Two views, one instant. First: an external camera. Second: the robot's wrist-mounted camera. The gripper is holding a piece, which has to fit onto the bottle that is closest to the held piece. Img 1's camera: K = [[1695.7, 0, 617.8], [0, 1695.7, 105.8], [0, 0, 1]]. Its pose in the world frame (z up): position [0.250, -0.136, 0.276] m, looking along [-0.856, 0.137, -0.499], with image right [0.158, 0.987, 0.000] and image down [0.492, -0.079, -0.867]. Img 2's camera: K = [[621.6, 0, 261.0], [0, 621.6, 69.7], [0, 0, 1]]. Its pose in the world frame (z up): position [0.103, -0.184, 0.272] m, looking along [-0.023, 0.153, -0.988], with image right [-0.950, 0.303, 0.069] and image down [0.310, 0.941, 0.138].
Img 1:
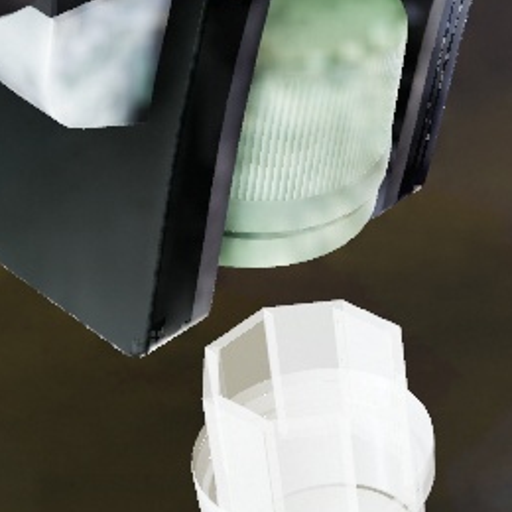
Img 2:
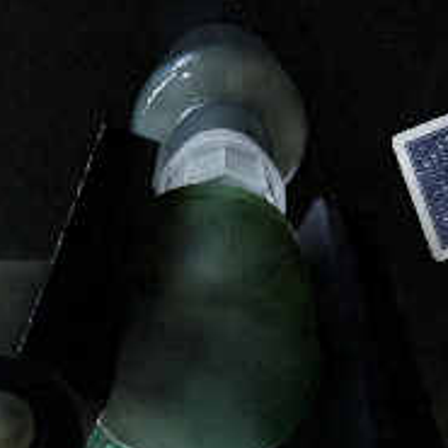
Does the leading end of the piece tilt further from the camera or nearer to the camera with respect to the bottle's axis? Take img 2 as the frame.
nearer
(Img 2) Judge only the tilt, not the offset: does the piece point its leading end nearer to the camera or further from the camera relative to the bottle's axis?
nearer
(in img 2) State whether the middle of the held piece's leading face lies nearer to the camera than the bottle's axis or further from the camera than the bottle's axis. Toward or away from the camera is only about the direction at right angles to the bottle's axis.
nearer
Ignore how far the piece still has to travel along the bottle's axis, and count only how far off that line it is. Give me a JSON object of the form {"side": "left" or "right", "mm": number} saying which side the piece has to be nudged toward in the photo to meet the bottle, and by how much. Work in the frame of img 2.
{"side": "right", "mm": 2}
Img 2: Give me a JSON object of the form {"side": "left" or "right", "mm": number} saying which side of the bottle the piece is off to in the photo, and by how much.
{"side": "left", "mm": 2}
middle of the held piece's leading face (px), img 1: [238, 181]
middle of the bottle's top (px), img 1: [304, 362]
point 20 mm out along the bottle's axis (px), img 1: [284, 190]
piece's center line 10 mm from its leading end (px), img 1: [250, 90]
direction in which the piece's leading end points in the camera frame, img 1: [-0.22, 0.82, 0.53]
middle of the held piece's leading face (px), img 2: [208, 263]
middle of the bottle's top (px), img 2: [221, 224]
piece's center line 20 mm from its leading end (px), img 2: [203, 388]
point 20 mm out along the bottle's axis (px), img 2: [222, 281]
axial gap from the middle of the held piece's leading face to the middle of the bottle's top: 22 mm
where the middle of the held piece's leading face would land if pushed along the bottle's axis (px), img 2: [210, 205]
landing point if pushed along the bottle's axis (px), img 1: [263, 370]
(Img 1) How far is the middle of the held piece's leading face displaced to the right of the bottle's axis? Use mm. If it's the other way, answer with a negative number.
-4
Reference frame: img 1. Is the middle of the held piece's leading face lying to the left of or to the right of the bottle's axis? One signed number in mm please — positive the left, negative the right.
4
